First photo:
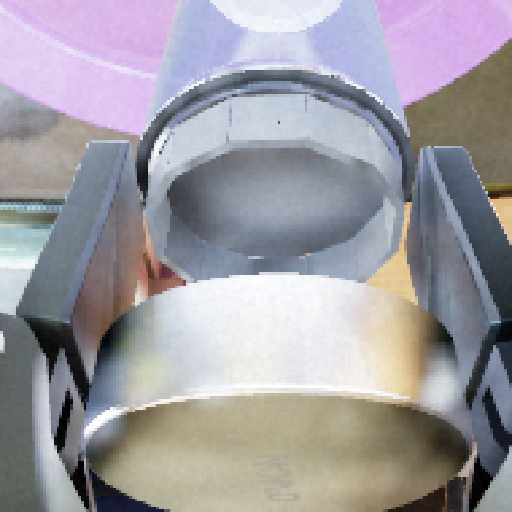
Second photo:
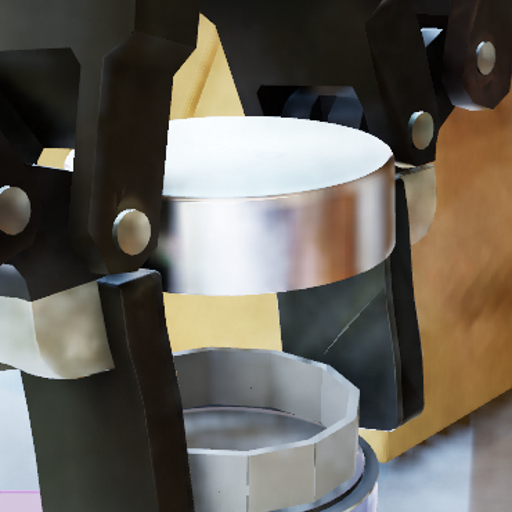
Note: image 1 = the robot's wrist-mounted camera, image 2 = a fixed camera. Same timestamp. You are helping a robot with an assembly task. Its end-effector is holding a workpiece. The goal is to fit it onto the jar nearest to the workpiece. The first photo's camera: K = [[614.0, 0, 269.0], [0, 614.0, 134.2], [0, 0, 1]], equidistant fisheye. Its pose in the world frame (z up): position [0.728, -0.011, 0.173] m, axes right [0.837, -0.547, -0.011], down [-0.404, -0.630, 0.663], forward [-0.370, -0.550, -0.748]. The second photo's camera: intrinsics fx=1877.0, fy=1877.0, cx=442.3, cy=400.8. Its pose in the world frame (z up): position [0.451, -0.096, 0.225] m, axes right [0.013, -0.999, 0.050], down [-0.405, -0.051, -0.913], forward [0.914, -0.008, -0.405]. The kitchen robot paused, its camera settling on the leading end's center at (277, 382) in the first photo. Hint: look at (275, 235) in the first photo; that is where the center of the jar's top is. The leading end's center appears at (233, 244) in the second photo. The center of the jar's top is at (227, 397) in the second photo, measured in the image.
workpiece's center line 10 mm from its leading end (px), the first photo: (276, 457)
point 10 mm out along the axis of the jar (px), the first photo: (274, 293)
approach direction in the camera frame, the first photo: [0.01, -0.66, 0.75]
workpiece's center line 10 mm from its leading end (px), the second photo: (231, 171)
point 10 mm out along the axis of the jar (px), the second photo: (227, 331)
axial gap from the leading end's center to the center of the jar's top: 23 mm
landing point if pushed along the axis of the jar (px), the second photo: (233, 398)
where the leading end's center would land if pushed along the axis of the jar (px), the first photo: (277, 238)
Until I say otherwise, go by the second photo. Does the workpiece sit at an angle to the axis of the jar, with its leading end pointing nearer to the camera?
yes
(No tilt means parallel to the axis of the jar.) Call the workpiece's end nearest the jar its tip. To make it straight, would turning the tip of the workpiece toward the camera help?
No
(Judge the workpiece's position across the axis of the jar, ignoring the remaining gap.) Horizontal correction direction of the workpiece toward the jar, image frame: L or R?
L
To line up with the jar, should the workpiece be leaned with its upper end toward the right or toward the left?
Its upper end should be leaned toward the right.
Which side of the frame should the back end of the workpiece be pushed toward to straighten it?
Right
